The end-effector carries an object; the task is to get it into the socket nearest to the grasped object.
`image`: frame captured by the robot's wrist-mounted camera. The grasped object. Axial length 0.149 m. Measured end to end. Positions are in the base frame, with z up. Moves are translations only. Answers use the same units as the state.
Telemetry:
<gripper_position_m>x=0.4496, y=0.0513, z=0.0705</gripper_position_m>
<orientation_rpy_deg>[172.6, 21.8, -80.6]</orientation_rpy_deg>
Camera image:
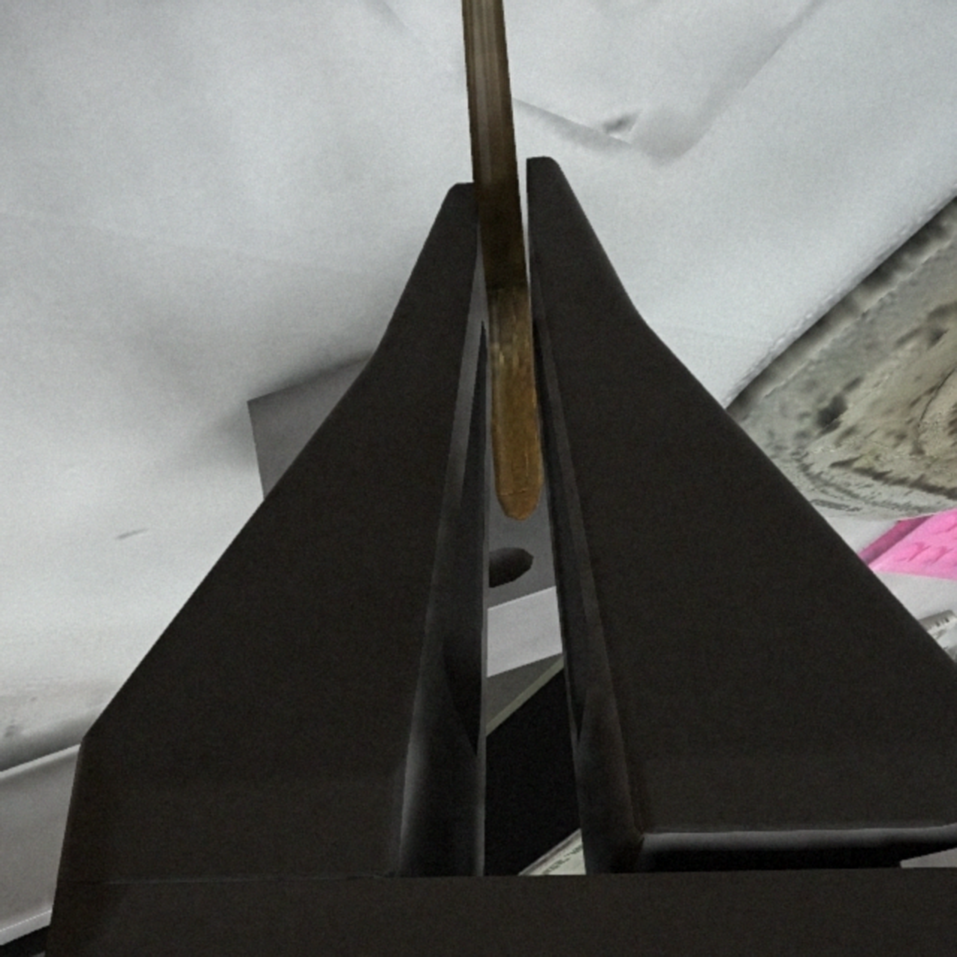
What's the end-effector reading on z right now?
0.0705
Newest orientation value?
[172.6, 21.8, -80.6]
